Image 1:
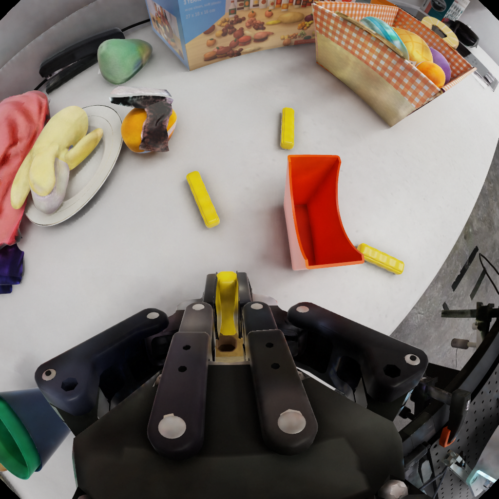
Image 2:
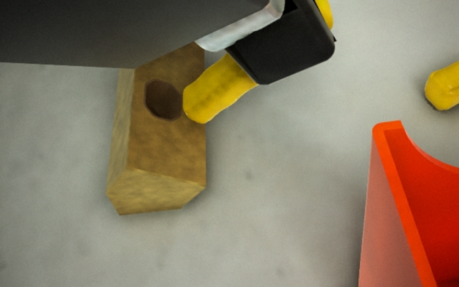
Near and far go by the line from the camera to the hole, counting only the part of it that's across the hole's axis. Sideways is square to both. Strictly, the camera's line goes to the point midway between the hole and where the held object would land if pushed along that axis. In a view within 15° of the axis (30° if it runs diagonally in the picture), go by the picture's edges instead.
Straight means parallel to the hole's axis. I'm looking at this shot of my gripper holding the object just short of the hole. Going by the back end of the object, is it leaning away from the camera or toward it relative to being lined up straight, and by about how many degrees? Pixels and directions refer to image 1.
Away from the camera, 9°
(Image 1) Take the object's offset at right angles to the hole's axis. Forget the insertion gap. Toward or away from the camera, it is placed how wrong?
Too far away from the camera
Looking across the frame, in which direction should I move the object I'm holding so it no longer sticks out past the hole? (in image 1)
To the left.
